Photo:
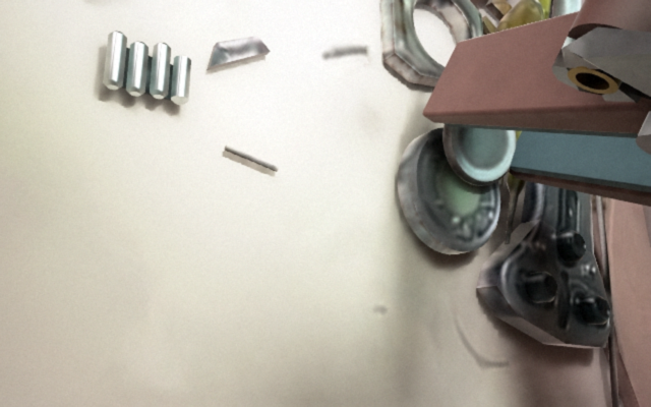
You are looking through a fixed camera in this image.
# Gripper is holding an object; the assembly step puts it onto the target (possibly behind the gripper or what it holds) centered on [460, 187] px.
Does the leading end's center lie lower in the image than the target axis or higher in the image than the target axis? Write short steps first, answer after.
Leading end at [476, 140], target at [460, 187]
Gap along the axis ≈ 3.5 mm
Pushed straight on, it lands at [466, 144]
Its miss has a component of 37.9 px up in the image
Scale that way ≈ 3.82 px/mm
Offset = 37.9 / 3.82 = 9.9 mm
Final answer: higher
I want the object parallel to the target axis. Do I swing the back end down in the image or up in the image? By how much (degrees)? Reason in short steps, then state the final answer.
Leading end at [476, 140]
10 mm back along its center line: [505, 135]
If it were straight, that would be at [507, 127]
The difference has a component of 7.0 px down in the image
At about 4.06 px/mm, that's 7.0 / 4.06 = 1.7 mm
Its back end leans asin(1.7 / 10) = 10° that way, so its leading end points up in the image
Final answer: up, 10°
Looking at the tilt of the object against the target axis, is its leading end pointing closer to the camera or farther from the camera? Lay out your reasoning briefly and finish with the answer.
If it were straight, the object would be seen about 52° from end-on
It's seen about 44° from end-on
Its back end leans 52 - 44 = 8° closer to the camera, so its leading end points farther from the camera
Final answer: farther
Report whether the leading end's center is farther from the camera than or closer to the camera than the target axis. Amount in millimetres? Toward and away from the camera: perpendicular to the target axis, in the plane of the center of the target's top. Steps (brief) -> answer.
Leading end at [476, 140], target at [460, 187]
Gap along the axis ≈ 3.5 mm
Pushed straight on, it lands at [466, 144]
Its miss has a component of 20.7 px farther from the camera
Scale that way ≈ 2.54 px/mm
Offset = 20.7 / 2.54 = 8.1 mm
Final answer: farther, 8.1 mm
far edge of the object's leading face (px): [508, 130]
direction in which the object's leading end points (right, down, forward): [-0.47, 0.01, 0.88]
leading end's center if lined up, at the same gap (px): [470, 183]
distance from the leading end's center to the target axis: 12.8 mm
